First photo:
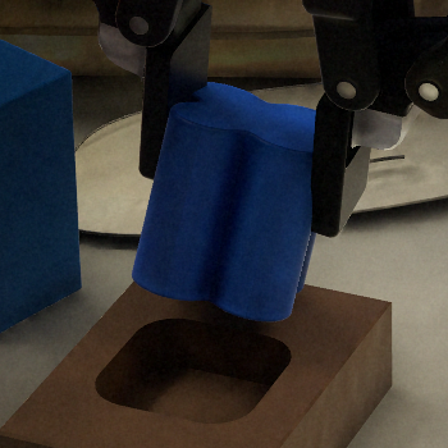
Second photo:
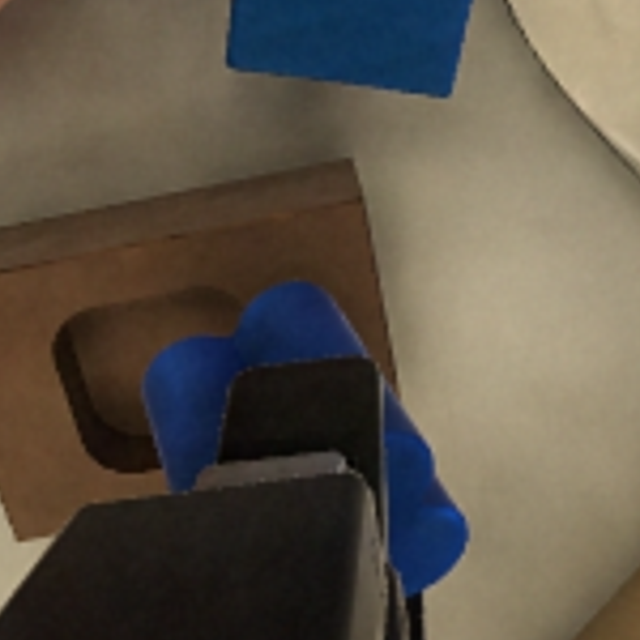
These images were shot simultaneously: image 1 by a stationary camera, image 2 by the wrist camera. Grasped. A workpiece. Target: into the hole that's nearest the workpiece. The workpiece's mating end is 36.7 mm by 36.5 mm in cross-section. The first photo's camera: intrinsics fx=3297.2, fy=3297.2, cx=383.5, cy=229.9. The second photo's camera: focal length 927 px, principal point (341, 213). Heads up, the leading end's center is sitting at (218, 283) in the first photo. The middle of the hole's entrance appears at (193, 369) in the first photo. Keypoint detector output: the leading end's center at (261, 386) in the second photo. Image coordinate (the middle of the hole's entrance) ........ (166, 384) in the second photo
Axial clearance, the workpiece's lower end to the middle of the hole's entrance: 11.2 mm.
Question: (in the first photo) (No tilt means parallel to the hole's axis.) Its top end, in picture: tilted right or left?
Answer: right
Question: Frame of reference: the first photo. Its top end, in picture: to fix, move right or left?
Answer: left
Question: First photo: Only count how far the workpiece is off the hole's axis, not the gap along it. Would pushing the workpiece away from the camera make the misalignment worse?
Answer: Yes
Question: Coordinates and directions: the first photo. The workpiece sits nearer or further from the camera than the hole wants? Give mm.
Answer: Further, 18 mm.
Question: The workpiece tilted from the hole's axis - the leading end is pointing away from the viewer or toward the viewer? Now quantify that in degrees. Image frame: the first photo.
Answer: toward, 11°
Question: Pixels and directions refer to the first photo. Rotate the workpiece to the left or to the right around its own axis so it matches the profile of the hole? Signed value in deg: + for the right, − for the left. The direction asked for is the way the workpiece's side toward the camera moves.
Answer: -13
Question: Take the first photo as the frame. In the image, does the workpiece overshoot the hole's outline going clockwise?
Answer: No.
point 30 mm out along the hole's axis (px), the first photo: (189, 252)
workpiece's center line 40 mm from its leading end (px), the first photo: (256, 115)
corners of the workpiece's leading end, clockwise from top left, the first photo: (155, 238), (309, 278), (283, 330), (123, 287)
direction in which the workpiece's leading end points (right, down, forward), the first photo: [-0.22, 0.92, 0.31]
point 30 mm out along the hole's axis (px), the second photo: (150, 486)
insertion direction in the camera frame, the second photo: [-0.09, -0.37, 0.92]
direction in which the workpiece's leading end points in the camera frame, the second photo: [-0.37, -0.43, 0.82]
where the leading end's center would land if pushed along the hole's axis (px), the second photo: (261, 354)
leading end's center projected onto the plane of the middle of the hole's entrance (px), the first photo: (219, 325)
